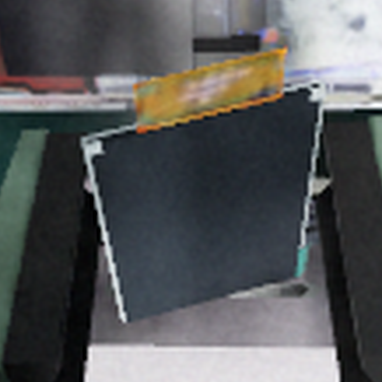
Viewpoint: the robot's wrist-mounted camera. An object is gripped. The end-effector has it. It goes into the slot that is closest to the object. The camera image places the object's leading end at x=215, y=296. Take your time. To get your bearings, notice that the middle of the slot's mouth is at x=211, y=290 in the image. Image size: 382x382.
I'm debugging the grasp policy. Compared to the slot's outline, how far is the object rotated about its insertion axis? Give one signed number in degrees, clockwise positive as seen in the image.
-18°

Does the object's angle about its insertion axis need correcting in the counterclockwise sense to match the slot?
No.

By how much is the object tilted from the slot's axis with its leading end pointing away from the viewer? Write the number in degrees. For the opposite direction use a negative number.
-9

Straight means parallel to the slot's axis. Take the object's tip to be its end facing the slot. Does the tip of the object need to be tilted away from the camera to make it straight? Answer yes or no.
yes

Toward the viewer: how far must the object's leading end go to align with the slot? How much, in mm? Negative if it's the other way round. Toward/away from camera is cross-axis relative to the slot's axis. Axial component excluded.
-2.5

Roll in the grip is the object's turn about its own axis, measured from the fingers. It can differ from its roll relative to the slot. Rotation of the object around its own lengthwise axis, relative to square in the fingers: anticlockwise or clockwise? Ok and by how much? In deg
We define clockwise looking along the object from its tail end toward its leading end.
Anticlockwise, 16 deg

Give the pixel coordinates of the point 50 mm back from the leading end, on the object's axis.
x=209, y=155

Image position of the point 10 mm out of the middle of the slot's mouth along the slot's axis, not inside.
x=210, y=273

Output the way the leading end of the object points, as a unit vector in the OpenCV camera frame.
[0.08, 0.55, 0.83]

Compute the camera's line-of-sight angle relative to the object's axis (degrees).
31 deg

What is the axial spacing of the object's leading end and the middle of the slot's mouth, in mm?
1.8 mm

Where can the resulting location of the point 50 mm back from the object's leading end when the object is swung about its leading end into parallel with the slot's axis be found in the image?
x=209, y=191

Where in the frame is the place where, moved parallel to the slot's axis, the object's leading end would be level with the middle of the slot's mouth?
x=215, y=299
